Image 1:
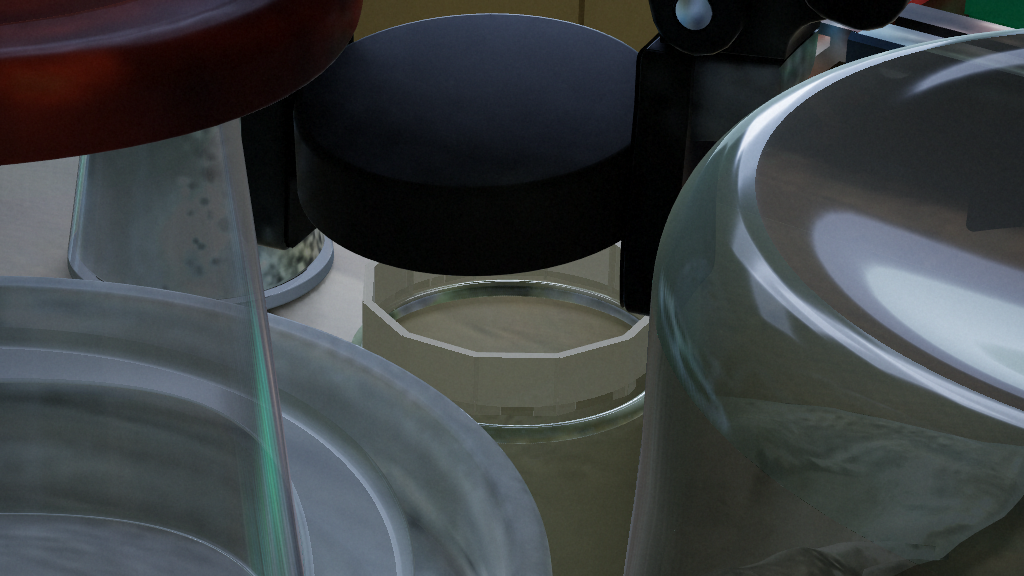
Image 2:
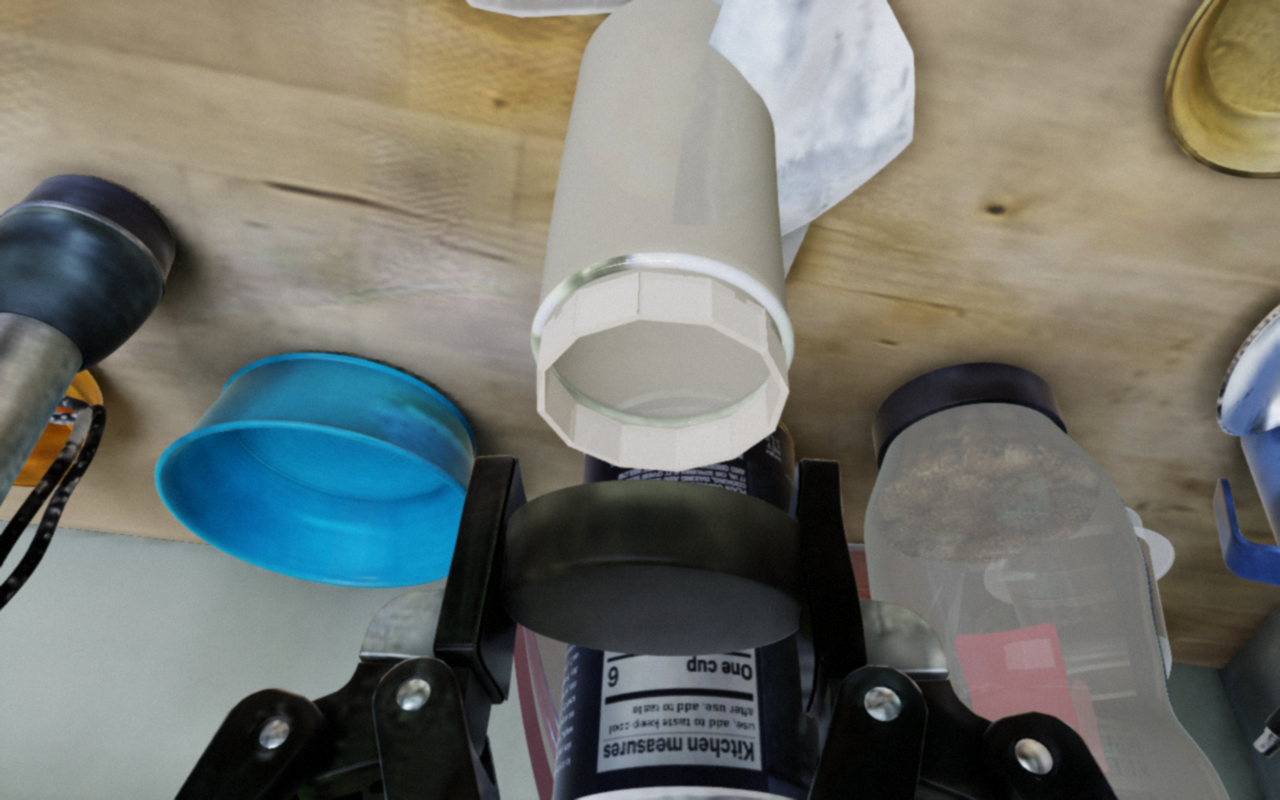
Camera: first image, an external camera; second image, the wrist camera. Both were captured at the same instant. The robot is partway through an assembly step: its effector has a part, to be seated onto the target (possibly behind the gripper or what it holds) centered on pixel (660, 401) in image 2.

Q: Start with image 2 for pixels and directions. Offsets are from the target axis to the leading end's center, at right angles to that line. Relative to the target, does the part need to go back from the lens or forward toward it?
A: Forward toward the lens, 11.5 mm.
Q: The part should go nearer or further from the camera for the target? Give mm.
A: Nearer, 11.5 mm.
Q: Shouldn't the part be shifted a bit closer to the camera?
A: Yes
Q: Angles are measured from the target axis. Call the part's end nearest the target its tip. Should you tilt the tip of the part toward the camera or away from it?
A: away
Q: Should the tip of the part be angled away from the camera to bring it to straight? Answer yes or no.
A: yes
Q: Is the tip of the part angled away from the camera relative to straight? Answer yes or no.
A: no
